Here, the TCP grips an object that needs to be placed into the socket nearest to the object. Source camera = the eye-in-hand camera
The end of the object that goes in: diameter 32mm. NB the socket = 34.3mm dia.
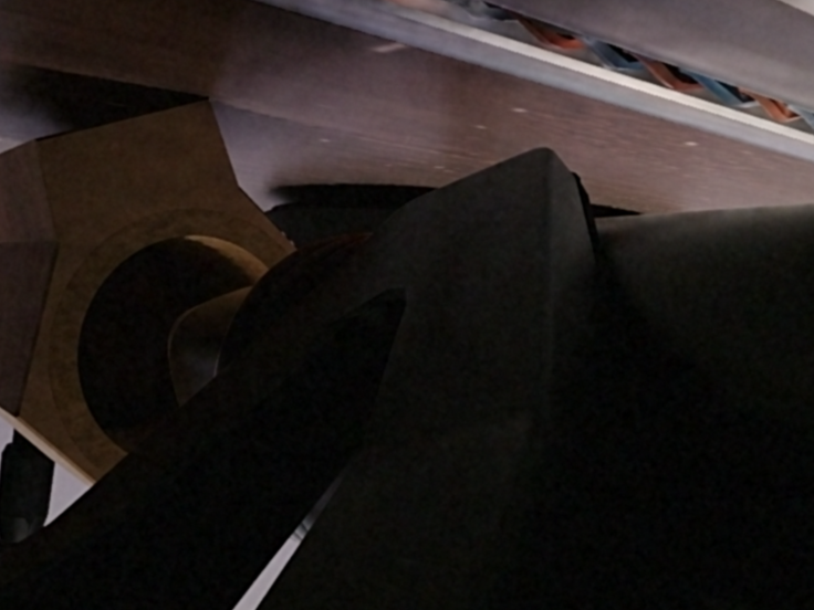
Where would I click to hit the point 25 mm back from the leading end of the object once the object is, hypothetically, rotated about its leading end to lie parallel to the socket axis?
(303, 382)
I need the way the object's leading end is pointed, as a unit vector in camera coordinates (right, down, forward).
[-0.49, 0.03, 0.87]
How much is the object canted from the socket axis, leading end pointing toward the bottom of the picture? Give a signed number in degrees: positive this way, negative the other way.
1
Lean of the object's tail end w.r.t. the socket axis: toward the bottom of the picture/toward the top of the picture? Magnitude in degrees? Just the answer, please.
Up, 1 degree
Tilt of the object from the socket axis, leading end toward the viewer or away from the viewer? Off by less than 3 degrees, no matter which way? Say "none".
none
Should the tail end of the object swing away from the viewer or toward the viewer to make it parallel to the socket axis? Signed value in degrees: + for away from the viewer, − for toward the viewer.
0
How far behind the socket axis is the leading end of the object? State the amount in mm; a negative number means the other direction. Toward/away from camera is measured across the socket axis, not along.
-2.5
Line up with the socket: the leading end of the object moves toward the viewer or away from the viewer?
Away
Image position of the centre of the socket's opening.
(193, 351)
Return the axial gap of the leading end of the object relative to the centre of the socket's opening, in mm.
16.2 mm
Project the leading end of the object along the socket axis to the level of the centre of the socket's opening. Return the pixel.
(176, 351)
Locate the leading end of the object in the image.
(218, 361)
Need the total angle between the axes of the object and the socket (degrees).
1 degree
